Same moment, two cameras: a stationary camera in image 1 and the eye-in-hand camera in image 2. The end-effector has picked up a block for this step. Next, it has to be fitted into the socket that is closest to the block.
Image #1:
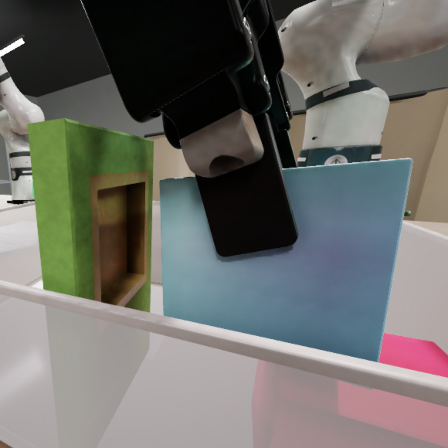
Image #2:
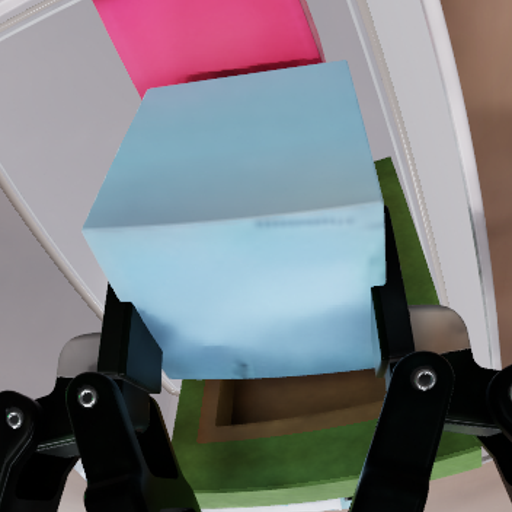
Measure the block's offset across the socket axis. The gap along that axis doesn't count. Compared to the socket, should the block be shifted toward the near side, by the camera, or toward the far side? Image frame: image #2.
Toward the far side, 4.2 mm.
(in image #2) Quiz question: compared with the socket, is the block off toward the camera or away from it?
Toward it
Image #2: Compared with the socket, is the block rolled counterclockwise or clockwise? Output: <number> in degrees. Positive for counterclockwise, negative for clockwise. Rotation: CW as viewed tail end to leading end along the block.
-1
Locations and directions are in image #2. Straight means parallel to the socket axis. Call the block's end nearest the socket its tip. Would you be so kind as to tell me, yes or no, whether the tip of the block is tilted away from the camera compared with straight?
Yes
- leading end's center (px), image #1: (188, 242)
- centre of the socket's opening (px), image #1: (126, 242)
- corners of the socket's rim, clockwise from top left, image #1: (97, 189), (145, 181), (144, 275), (101, 320)
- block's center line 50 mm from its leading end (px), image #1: (329, 252)
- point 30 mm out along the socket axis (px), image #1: (183, 249)
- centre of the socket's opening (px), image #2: (302, 342)
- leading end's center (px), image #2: (276, 293)
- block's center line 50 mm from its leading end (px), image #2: (244, 168)
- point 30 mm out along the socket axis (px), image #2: (274, 290)
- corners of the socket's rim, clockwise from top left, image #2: (229, 296), (374, 262), (400, 396), (214, 426)
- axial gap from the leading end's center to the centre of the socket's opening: 32.5 mm
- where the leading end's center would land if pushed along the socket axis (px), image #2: (306, 350)
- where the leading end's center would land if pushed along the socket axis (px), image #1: (125, 236)
